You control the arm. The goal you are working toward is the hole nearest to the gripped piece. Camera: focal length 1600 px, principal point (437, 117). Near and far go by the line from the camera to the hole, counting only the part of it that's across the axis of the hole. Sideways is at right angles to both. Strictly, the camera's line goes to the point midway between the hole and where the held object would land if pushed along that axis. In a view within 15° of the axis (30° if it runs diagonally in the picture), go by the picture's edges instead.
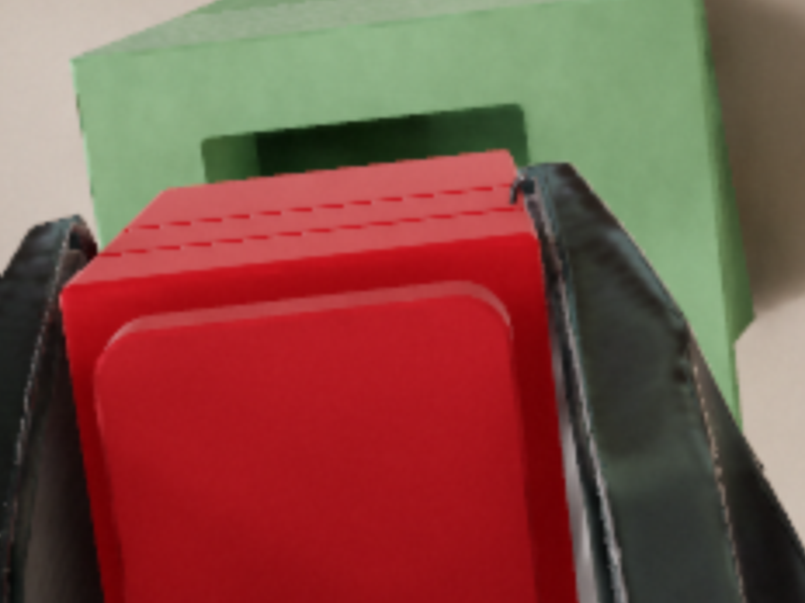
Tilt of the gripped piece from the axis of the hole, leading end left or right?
Left
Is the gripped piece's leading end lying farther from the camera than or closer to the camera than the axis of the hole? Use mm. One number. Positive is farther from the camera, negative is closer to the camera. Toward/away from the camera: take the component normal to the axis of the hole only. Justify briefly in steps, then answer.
Leading end at (355, 341), hole at (380, 279)
Gap along the axis ≈ 26.8 mm
Pushed straight in, it lands at (391, 267)
Its miss has a component of 15.8 px closer to the camera
Scale that way ≈ 9.01 px/mm
Offset = 15.8 / 9.01 = 1.8 mm
Final answer: -1.8
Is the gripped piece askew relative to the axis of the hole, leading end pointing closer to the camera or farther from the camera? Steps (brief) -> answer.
If it were straight, the gripped piece would be seen about 19° from end-on
It's seen about 15° from end-on
Its tail end leans 19 - 15 = 4° closer to the camera, so its leading end points farther from the camera
Final answer: Farther
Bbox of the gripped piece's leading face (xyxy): [157, 149, 549, 529]
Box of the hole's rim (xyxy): [199, 102, 560, 447]
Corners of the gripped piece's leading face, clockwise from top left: (157, 189), (511, 149), (549, 490), (204, 529)
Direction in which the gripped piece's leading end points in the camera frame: [0.00, -0.12, 0.99]
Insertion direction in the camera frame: [0.09, -0.16, 0.98]
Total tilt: 6 degrees
